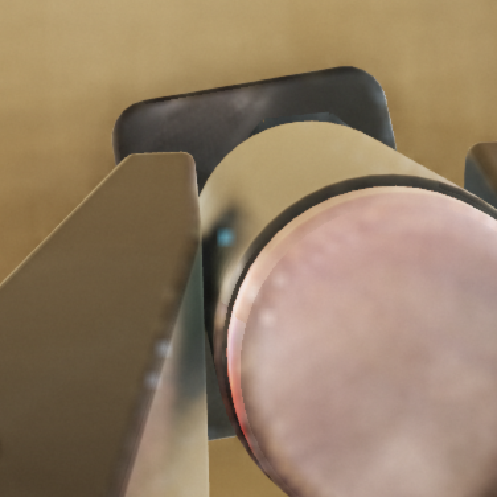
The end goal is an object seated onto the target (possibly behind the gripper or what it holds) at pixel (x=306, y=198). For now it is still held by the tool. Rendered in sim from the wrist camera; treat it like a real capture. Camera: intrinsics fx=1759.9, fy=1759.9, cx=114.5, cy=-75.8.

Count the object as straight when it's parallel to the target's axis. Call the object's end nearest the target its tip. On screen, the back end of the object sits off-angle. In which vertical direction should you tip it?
Up

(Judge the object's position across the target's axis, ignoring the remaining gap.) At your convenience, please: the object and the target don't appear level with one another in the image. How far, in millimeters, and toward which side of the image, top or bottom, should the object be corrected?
Toward the top, 3.5 mm

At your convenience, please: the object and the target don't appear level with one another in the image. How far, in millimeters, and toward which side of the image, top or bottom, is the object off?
Toward the bottom, 3.5 mm
